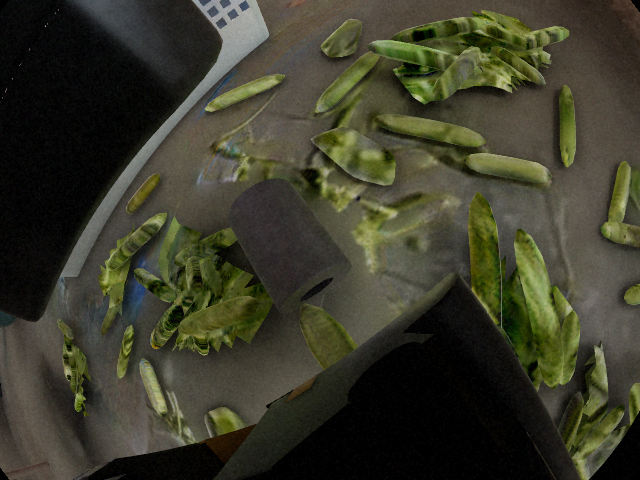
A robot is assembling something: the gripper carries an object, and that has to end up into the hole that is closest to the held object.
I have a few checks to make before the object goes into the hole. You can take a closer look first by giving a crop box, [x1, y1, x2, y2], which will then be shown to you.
[230, 250, 360, 380]
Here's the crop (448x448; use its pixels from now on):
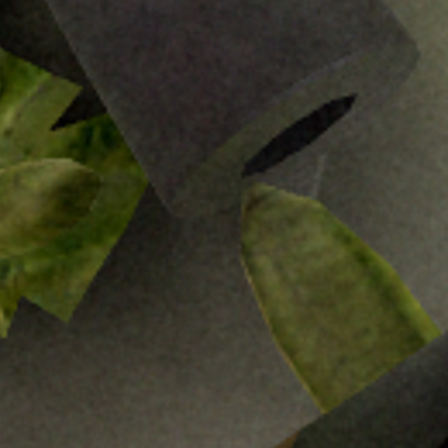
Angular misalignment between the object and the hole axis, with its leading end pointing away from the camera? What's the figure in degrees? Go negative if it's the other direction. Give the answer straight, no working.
-1
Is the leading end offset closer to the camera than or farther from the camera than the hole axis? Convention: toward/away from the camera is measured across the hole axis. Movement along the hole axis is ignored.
Closer
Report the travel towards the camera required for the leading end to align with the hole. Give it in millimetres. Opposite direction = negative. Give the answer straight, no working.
-4.7
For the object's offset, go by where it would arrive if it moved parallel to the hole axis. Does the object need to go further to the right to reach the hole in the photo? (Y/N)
Y
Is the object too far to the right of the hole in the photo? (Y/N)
N
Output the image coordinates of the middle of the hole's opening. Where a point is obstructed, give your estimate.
[298, 136]
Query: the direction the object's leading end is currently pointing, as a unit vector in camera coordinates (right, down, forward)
[-0.57, -0.75, 0.34]
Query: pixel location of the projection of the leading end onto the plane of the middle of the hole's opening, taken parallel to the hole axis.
[234, 165]
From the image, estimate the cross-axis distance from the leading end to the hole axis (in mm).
8.4 mm
